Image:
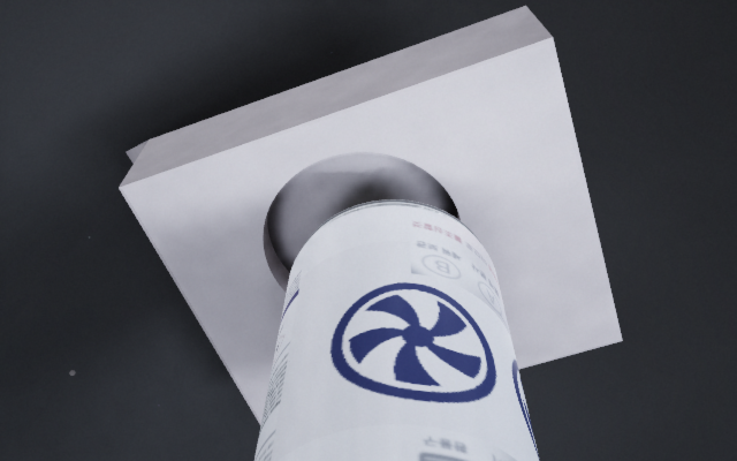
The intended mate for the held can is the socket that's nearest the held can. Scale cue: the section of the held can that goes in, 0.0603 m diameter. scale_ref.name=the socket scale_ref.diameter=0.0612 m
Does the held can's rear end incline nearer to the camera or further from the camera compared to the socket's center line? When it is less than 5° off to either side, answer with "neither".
neither

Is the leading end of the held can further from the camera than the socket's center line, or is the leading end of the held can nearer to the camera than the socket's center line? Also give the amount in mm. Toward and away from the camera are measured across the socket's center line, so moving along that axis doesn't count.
further, 6 mm

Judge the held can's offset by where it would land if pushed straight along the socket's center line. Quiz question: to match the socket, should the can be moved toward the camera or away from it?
Toward it

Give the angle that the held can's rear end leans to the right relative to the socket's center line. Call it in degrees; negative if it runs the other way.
-2

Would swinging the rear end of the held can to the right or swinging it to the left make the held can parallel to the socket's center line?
right
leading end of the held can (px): (392, 285)
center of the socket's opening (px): (363, 243)
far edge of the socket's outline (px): (367, 323)
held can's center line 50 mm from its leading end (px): (394, 410)
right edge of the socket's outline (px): (462, 239)
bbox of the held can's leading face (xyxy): [293, 198, 491, 360]
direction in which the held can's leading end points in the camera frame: [0.02, -0.52, 0.85]
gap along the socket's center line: 14 mm
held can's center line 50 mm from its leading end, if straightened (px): (401, 406)
